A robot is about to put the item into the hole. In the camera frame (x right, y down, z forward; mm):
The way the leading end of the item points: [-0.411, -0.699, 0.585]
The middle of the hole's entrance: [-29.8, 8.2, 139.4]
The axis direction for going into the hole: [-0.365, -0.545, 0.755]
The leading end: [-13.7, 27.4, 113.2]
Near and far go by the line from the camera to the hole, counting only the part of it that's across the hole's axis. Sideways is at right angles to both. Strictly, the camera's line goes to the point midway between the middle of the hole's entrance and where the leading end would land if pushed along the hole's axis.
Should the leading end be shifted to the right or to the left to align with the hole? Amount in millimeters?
Left, 3.1 mm
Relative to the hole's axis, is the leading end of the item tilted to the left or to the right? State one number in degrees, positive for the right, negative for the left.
-1
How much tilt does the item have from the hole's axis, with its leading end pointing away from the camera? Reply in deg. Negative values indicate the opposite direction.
-13
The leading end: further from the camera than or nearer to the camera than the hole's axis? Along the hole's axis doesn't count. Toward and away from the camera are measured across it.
Further
